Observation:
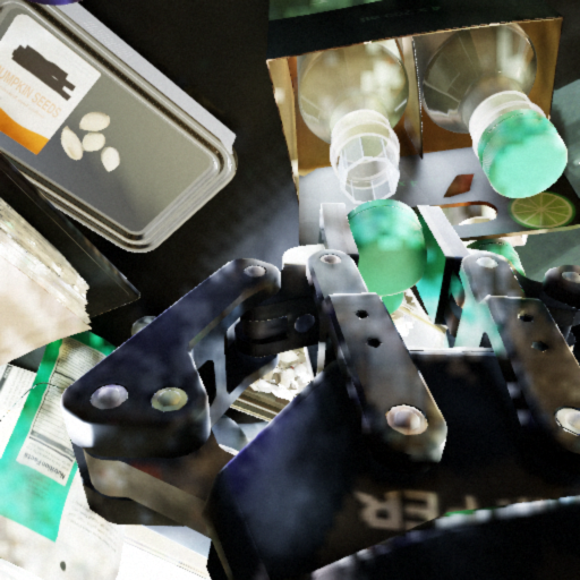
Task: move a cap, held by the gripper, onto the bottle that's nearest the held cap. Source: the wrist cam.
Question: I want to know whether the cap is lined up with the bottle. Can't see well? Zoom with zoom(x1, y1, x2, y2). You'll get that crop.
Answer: zoom(300, 120, 480, 300)
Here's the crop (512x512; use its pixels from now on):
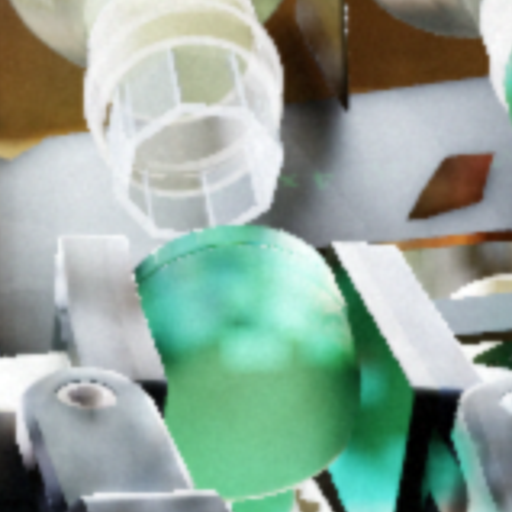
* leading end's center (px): (224, 314)
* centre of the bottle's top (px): (198, 175)
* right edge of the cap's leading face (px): (337, 291)
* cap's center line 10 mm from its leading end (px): (235, 374)
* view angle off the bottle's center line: 35°
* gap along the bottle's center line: 24.0 mm
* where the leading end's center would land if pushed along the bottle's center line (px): (200, 191)
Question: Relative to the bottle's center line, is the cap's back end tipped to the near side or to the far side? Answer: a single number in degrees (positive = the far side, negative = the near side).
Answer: 1
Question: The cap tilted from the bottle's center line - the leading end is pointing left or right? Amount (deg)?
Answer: 0°
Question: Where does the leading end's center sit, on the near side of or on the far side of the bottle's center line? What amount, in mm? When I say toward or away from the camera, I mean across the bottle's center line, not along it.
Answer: far side, 2.3 mm
